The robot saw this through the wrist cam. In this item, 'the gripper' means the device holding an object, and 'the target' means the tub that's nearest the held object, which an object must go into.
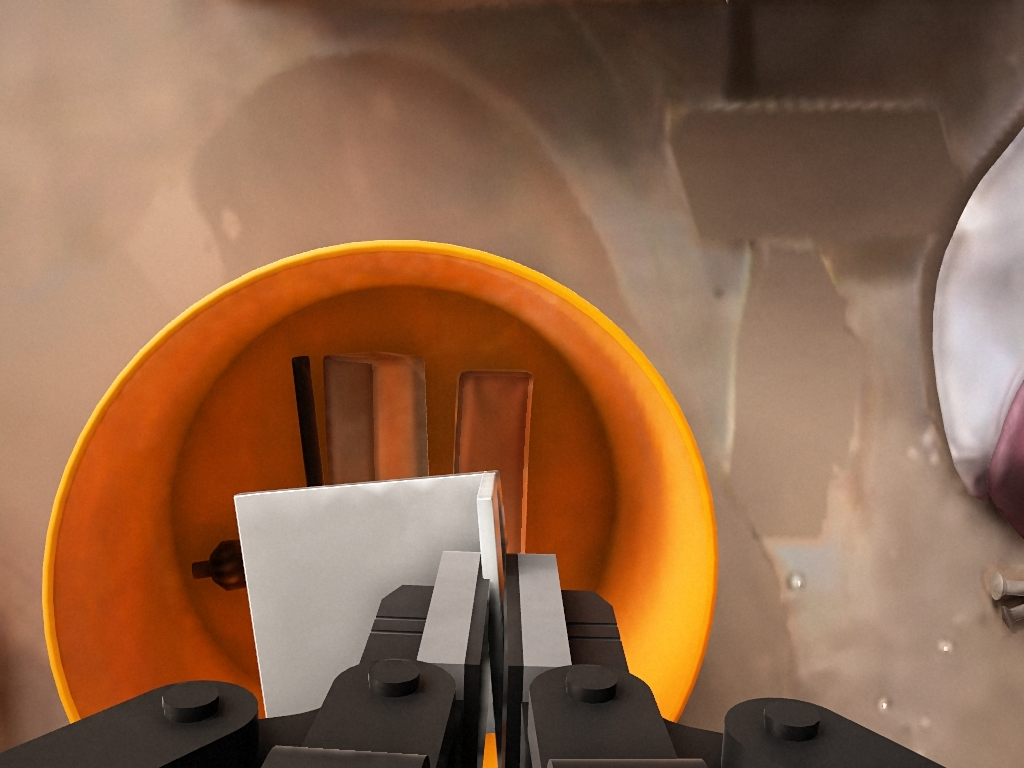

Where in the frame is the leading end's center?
(383,610)
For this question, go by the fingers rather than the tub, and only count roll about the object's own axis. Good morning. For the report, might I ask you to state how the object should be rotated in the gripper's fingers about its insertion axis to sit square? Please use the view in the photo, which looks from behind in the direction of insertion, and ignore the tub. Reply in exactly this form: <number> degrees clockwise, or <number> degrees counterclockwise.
9 degrees clockwise
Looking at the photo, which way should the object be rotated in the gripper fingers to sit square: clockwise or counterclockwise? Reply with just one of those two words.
clockwise
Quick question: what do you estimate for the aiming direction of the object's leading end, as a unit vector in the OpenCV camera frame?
[0.01, 0.00, 1.00]
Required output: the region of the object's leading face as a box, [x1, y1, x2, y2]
[237, 463, 529, 756]
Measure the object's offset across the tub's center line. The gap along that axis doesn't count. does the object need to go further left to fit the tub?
no
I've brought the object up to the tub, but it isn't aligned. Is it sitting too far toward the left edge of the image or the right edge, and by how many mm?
The left edge, 1 mm
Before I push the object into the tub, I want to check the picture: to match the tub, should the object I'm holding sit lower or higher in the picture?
higher
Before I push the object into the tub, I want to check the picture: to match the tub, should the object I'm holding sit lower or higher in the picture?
higher
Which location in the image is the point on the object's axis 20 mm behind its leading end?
(364,638)
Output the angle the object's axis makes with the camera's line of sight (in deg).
13
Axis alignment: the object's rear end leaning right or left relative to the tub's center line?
Left
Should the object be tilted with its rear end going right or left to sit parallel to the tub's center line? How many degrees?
5° right
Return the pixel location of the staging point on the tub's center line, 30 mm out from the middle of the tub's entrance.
(383,623)
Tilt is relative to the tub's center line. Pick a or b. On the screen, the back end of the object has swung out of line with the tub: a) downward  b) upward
b
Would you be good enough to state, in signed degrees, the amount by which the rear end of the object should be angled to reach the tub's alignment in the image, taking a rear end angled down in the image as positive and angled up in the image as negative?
+3°
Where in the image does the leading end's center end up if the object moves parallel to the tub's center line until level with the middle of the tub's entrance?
(387,584)
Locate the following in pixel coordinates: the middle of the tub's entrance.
(391,578)
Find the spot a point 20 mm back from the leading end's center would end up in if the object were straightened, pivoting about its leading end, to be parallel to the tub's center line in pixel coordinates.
(377,645)
